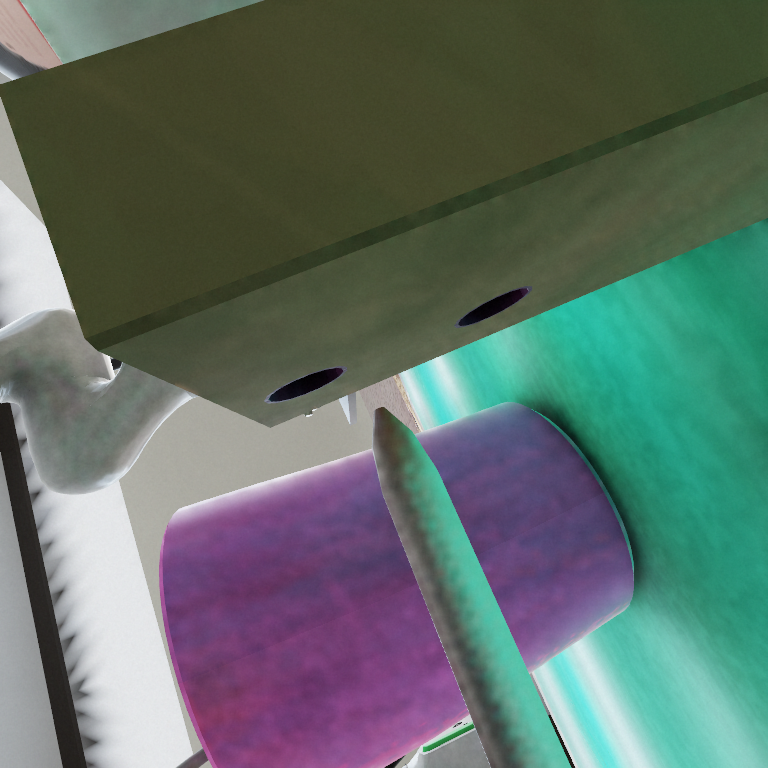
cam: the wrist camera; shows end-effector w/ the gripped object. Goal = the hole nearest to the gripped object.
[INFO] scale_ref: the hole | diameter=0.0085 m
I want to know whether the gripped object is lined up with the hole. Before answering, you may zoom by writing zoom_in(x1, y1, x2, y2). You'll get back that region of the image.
zoom_in(190, 210, 620, 640)
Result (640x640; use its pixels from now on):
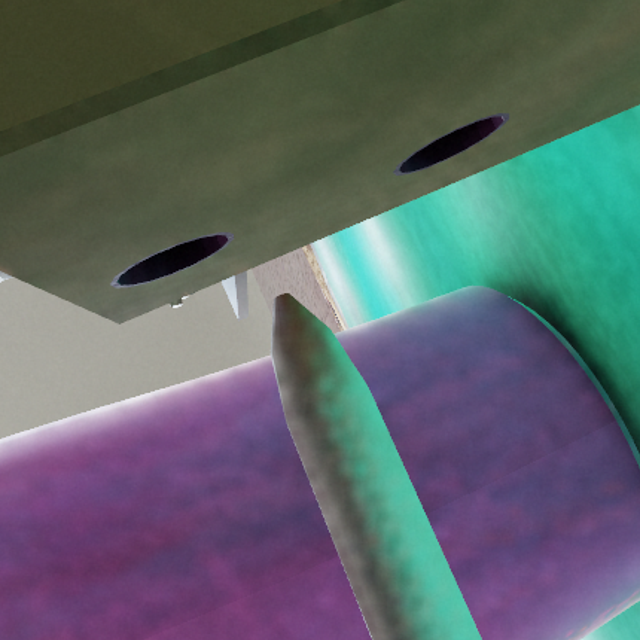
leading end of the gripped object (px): (281, 297)
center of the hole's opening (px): (173, 260)
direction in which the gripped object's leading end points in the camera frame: [-0.37, -0.86, 0.36]
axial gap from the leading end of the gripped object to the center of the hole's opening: 5.9 mm
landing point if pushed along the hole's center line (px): (248, 220)
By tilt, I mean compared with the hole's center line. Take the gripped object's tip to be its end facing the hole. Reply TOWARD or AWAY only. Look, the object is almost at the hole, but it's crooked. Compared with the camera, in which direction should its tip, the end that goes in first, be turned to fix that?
TOWARD
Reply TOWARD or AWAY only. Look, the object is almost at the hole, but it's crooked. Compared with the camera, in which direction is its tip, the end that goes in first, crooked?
AWAY
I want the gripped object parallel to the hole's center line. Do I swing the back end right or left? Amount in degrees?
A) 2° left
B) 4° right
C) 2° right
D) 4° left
C
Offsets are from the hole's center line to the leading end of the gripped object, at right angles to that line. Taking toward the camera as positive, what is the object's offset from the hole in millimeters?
2.9 mm
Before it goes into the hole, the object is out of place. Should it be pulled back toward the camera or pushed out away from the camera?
Pushed out
